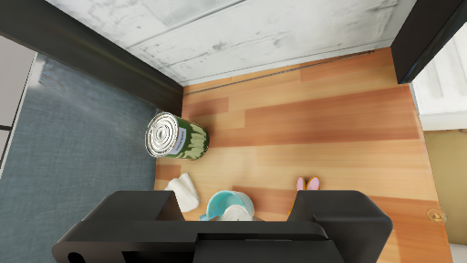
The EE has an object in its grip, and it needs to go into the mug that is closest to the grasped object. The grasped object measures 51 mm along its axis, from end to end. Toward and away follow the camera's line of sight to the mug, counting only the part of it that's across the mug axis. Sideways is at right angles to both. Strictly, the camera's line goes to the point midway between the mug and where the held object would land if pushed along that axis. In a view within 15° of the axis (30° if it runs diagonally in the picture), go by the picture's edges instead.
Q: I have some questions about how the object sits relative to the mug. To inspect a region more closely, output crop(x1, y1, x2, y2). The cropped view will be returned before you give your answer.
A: crop(180, 133, 310, 263)
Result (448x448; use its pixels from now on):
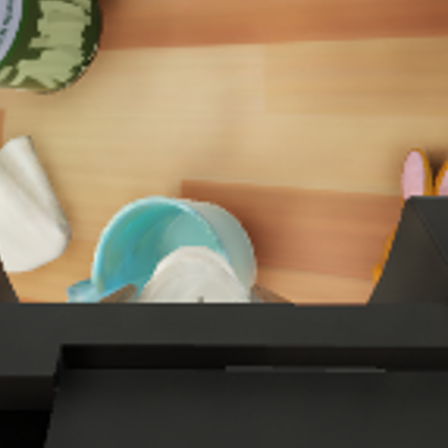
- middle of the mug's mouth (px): (158, 283)
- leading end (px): (194, 295)
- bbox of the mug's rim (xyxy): [95, 201, 228, 370]
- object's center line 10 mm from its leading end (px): (194, 300)
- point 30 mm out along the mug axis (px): (111, 305)
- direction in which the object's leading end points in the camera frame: [0.02, 0.34, 0.94]
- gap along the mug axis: 14.8 mm
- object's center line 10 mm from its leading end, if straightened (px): (179, 303)
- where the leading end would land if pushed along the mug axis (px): (212, 284)
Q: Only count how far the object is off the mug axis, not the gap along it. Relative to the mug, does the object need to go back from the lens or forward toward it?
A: Back from the lens, 20.0 mm.
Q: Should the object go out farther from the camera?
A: Yes
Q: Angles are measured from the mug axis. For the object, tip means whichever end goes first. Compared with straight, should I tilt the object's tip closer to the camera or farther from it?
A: Closer to the camera.
